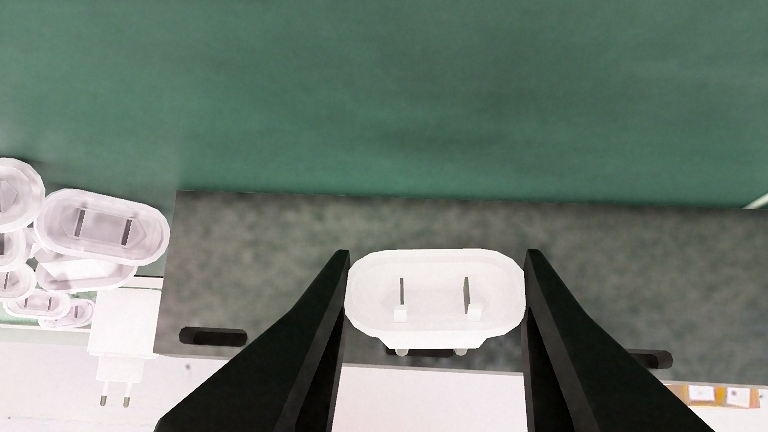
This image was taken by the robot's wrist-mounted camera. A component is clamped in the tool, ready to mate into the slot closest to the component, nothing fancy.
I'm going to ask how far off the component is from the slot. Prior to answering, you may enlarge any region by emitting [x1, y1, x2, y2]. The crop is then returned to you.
[310, 212, 530, 432]
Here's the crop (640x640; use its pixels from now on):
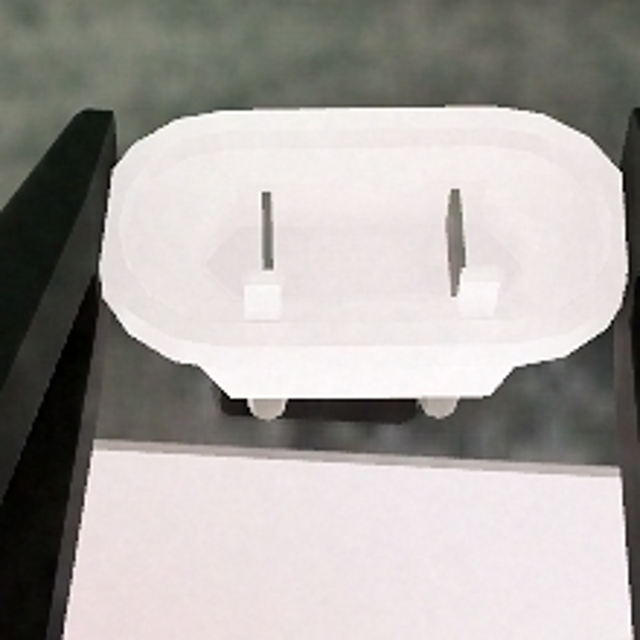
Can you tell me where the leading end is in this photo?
(352, 407)
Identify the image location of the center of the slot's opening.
(315, 393)
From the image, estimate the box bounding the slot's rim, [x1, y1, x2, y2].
[210, 362, 421, 424]
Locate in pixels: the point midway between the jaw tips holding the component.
(367, 157)
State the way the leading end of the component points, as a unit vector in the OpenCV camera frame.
[0.03, 0.58, 0.82]
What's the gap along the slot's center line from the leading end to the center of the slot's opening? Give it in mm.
Unclear from nearly end-on: probably 7 to 31 mm. A look from the side would help.
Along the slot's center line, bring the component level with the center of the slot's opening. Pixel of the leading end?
(352, 417)
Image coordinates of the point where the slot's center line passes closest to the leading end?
(313, 381)
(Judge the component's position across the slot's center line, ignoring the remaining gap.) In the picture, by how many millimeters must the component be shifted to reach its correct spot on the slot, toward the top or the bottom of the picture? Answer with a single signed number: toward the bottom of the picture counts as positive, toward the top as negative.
-2.7 mm
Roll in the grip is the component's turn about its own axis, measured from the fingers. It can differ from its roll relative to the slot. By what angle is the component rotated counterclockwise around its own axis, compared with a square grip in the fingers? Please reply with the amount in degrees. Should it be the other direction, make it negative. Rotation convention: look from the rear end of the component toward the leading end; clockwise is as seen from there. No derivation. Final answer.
4
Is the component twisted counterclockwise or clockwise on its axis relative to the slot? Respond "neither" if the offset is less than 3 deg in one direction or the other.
Counterclockwise
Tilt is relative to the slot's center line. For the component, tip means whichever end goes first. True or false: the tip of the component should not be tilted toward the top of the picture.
False
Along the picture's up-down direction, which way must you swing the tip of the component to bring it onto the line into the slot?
Upward
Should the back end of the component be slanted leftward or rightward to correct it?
It should be slanted leftward.
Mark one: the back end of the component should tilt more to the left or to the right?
left
